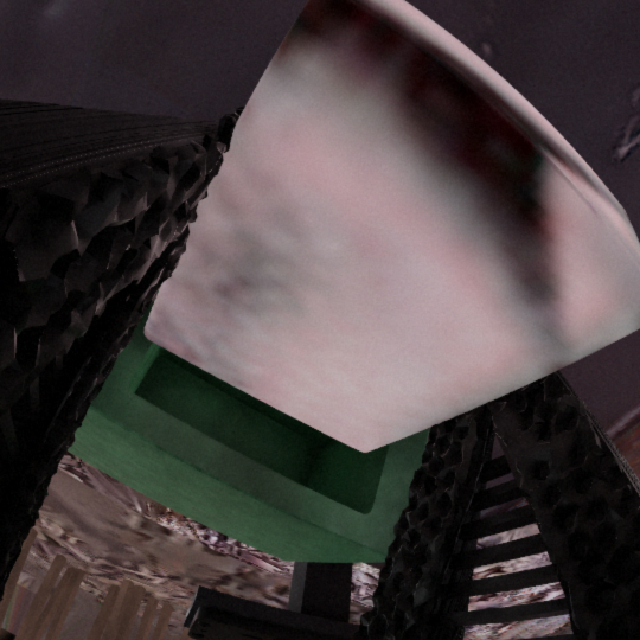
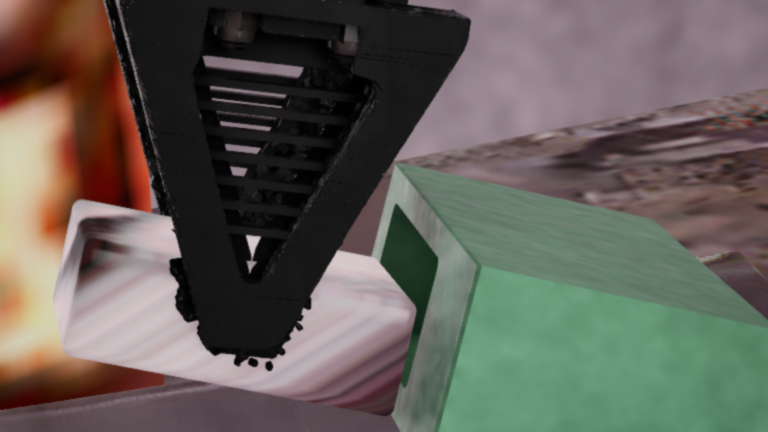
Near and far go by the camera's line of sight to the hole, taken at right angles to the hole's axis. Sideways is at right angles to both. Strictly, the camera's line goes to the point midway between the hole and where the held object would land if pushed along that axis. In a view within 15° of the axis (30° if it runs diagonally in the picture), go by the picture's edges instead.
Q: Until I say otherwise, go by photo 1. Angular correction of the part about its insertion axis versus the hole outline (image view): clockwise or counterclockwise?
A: clockwise

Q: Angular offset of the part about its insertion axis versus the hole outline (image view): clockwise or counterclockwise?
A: counterclockwise

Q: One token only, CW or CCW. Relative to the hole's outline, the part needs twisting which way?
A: CW

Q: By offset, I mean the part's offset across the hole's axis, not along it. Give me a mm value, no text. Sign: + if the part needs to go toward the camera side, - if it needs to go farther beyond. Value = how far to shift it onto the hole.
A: 6

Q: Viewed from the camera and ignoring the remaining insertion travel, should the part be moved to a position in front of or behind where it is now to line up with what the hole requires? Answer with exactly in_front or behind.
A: in_front

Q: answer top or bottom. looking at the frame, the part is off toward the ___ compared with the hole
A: top

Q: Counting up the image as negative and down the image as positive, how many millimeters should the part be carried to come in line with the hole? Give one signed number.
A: +8 mm

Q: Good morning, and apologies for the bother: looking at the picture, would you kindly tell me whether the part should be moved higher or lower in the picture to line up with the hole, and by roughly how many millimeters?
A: Lower, by 8 mm
